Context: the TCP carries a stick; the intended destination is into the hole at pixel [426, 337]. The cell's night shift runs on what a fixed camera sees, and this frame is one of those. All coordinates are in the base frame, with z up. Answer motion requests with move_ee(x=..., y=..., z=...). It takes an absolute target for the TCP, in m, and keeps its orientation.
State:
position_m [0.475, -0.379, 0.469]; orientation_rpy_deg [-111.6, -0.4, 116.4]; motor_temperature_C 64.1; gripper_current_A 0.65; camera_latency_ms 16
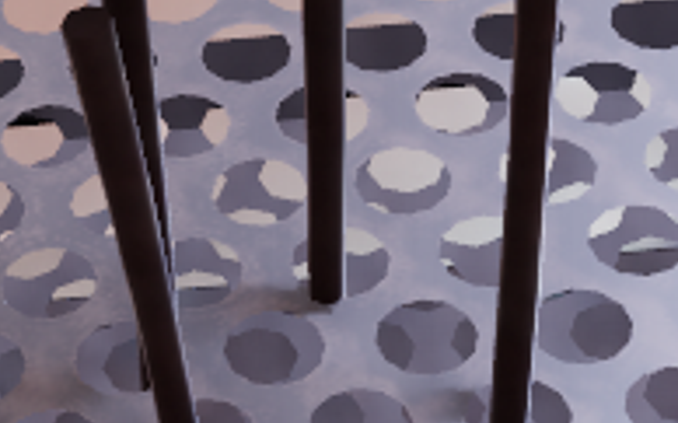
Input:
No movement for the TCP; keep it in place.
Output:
move_ee(x=0.475, y=-0.379, z=0.469)
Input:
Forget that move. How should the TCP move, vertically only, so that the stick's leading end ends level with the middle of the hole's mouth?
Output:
move_ee(x=0.475, y=-0.379, z=0.468)
